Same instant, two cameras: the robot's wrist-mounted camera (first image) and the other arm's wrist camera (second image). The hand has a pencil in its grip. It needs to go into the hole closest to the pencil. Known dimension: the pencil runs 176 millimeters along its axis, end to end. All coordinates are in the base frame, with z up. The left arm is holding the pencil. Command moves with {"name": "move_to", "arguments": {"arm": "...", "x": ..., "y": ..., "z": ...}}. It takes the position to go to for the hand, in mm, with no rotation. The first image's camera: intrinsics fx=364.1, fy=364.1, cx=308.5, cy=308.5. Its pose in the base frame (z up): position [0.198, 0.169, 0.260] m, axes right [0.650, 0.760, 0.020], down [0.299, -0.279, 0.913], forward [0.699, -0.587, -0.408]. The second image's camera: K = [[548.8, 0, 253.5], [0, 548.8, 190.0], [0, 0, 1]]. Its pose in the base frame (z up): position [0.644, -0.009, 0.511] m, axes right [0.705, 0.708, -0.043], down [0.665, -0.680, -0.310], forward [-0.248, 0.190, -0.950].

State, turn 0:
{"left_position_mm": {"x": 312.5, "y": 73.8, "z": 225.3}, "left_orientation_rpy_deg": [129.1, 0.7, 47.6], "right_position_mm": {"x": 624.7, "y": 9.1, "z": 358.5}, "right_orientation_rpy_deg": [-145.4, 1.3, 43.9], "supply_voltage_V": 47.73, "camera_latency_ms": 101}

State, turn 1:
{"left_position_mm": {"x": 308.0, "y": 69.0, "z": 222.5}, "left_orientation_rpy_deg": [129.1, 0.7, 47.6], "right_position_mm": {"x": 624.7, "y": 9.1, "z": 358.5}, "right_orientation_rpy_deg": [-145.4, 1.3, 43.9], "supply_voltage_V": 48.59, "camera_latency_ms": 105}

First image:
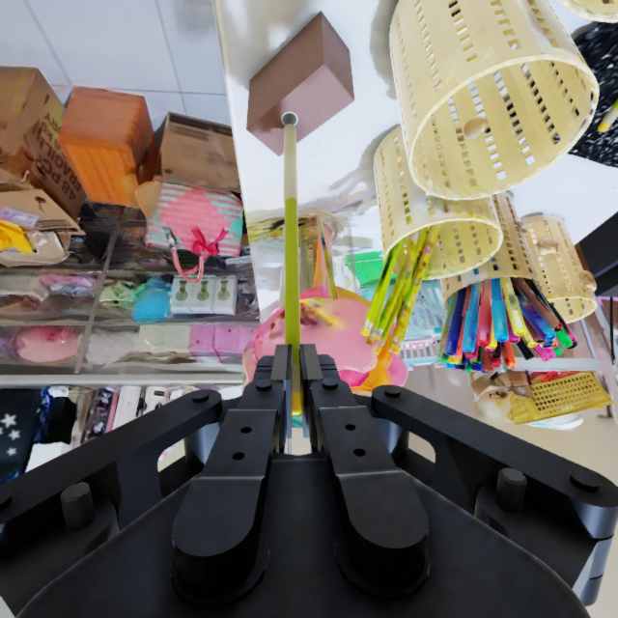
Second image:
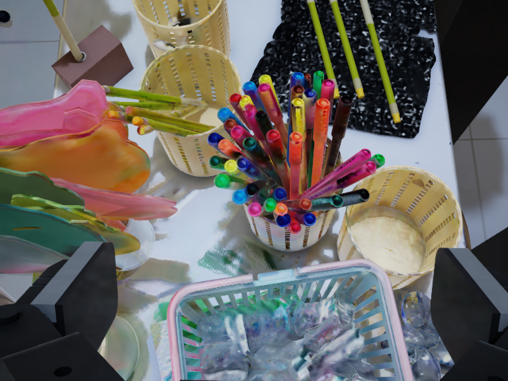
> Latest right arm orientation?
[-145.4, 1.3, 43.9]
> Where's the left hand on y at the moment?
69.0
